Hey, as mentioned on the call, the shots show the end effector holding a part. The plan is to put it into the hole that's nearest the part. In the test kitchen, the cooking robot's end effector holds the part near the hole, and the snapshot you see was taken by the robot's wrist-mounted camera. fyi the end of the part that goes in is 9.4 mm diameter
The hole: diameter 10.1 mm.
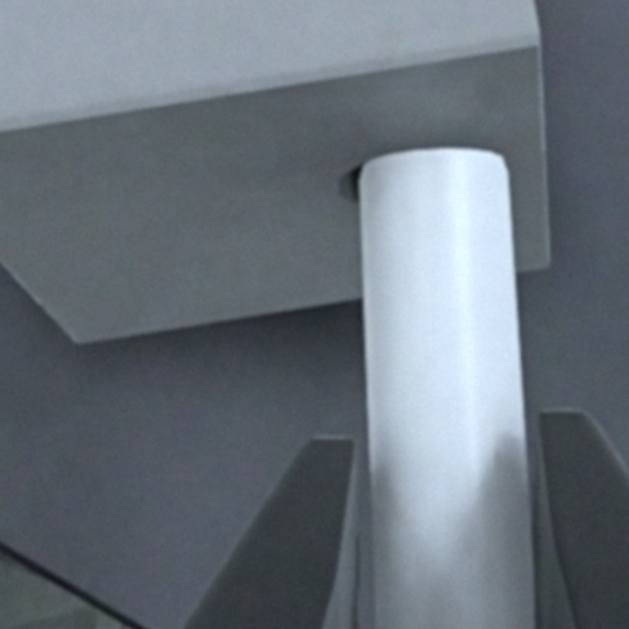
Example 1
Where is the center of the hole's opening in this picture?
x=408, y=178

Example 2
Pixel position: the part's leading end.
x=433, y=163

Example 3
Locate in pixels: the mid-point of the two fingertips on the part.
x=444, y=506

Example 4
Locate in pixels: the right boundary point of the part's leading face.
x=507, y=159

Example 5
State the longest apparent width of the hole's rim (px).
145

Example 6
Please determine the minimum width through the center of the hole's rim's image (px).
51

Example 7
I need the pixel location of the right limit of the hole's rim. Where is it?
x=481, y=167

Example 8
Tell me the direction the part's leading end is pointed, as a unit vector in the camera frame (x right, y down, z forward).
[-0.05, -0.94, 0.35]

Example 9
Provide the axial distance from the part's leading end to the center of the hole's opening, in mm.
2.6

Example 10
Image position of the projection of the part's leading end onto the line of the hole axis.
x=413, y=214

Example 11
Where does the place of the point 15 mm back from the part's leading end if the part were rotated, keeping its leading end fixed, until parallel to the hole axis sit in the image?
x=468, y=396

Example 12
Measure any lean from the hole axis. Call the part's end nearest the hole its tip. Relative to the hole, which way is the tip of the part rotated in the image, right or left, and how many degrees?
Right, 6 degrees

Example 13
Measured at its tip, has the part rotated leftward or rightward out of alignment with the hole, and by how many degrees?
Rightward, 6°

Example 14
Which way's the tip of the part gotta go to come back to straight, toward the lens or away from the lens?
Away

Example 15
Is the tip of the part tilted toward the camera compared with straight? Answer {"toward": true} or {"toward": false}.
{"toward": true}

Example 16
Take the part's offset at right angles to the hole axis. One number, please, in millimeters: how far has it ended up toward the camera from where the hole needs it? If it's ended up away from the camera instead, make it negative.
+9.2 mm

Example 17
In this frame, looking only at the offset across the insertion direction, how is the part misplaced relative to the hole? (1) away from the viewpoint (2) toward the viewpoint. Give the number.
2

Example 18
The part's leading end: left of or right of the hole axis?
right

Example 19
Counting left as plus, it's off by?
-1.8 mm

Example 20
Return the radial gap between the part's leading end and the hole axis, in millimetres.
9.4
